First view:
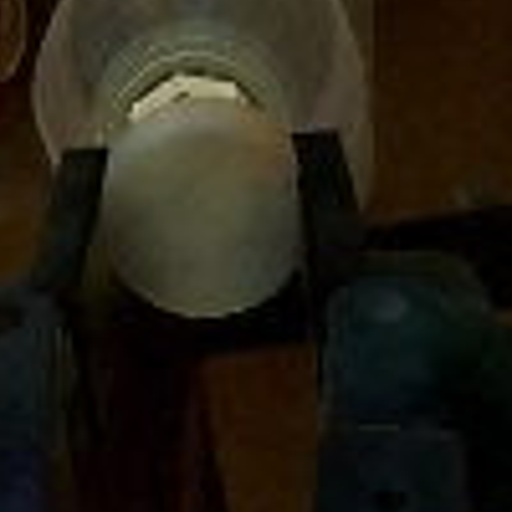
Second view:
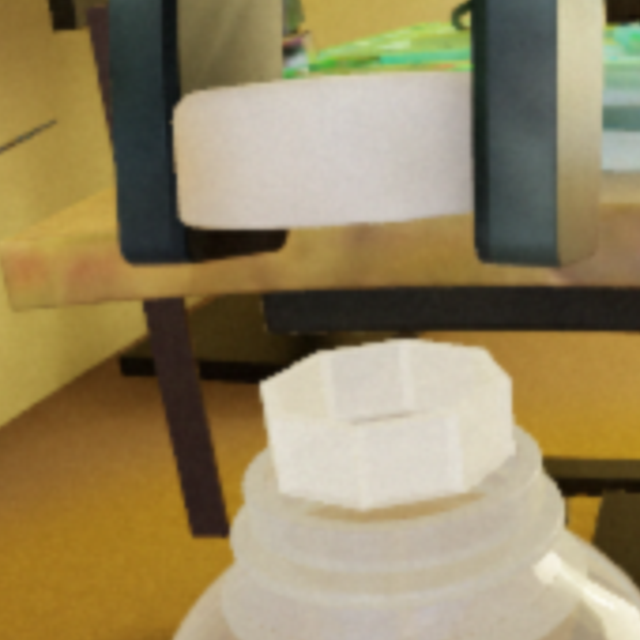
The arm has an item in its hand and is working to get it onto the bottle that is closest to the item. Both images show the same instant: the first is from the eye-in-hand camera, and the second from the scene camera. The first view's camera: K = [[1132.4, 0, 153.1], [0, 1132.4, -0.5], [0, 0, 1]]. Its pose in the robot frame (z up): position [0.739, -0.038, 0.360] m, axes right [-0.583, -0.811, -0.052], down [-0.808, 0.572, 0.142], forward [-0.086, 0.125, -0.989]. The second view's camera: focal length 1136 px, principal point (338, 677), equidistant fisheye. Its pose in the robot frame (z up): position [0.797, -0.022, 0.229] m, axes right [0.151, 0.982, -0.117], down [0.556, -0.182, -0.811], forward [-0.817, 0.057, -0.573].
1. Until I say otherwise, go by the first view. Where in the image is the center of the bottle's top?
(194, 156)

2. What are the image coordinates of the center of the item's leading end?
(204, 191)

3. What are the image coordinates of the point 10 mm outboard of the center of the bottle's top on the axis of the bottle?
(193, 175)

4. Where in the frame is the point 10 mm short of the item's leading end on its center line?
(204, 222)

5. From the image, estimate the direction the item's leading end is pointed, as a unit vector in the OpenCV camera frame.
[0.05, -0.23, 0.97]

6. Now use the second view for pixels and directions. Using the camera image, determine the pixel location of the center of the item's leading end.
(346, 204)

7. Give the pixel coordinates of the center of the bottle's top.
(382, 380)

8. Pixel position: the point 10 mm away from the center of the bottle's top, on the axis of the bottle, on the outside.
(370, 273)

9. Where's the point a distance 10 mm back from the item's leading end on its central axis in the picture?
(337, 90)

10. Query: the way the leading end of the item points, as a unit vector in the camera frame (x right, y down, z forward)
[0.07, 0.86, 0.51]

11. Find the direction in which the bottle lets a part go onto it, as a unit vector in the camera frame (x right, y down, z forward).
[0.12, 0.81, 0.57]

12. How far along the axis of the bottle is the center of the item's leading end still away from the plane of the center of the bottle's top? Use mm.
16.2 mm

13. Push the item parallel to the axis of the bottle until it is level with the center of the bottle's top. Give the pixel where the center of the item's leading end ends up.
(366, 377)

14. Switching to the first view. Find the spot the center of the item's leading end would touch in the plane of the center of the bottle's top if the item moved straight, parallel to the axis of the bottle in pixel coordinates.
(205, 158)

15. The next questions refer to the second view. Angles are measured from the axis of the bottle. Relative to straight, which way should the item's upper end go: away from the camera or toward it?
Its upper end should go toward the camera.

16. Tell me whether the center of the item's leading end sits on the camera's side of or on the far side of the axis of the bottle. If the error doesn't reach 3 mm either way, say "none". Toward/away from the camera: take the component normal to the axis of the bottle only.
none

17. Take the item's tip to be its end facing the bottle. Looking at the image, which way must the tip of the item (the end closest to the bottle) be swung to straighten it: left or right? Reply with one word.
right

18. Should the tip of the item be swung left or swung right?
It should be swung right.

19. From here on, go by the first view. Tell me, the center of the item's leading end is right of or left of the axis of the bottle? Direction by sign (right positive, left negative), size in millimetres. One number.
1.7

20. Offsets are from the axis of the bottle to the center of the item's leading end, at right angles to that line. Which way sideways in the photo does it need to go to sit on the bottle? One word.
left
